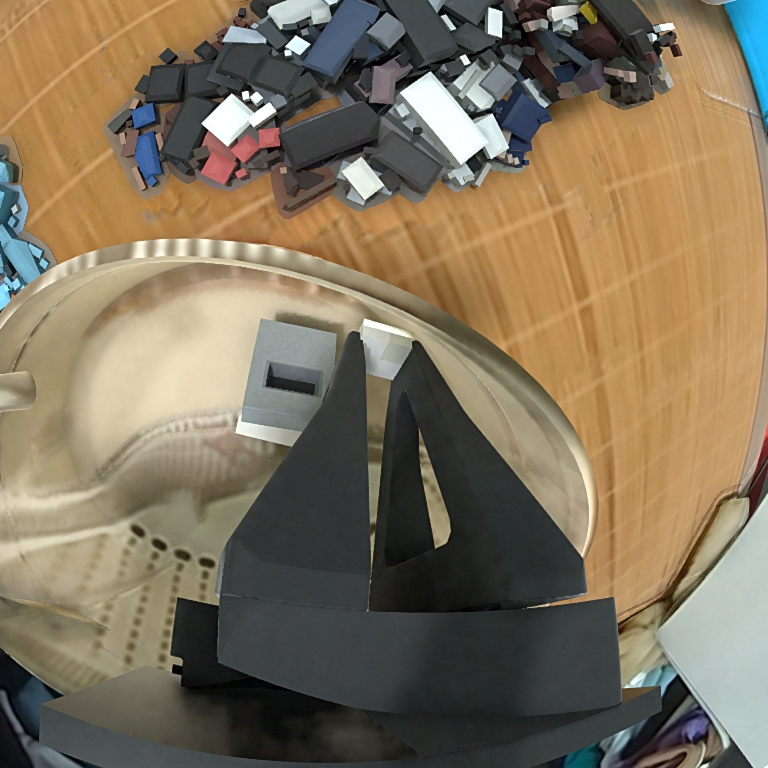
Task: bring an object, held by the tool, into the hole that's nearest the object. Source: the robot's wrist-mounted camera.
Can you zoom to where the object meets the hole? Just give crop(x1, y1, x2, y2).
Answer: crop(230, 270, 470, 510)
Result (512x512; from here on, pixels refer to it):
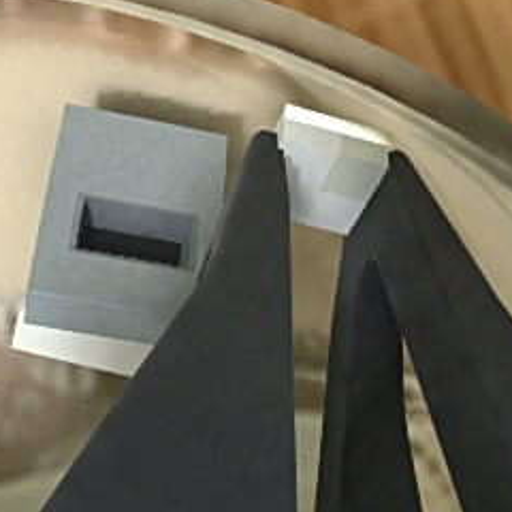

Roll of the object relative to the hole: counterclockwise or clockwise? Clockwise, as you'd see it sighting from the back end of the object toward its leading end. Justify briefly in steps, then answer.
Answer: Across its leading end, its midline runs from (251, 193) to (352, 219)
Matched to the hole, that would run from (251, 196) to (352, 215)
So it's rolled about 4° clockwise
Final answer: Clockwise

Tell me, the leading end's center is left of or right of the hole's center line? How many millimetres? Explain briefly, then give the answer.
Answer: Leading end at (303, 206), hole at (135, 232)
Gap along the axis ≈ 26.2 mm
Pushed straight in, it lands at (252, 289)
Its miss has a component of 130.4 px right
Scale that way ≈ 6.0 px/mm
Offset = 130.4 / 6.0 = 21.7 mm
Final answer: Right, 21.7 mm

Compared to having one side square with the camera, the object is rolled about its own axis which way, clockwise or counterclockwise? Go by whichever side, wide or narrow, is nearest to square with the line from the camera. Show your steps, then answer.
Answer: Across its leading end, its midline runs from (251, 193) to (352, 219)
Square to the camera, that would run from (255, 182) to (350, 230)
So it's rolled about 18° counterclockwise
Final answer: Counterclockwise

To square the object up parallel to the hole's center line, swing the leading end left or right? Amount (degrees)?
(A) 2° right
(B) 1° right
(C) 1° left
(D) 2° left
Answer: D
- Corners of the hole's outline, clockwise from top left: (84, 196), (192, 216), (188, 268), (75, 248)
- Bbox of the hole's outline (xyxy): [75, 196, 192, 268]
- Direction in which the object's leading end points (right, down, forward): [-0.34, 0.57, 0.75]
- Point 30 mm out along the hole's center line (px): (171, 121)
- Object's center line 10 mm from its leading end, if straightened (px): (327, 166)
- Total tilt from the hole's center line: 5°
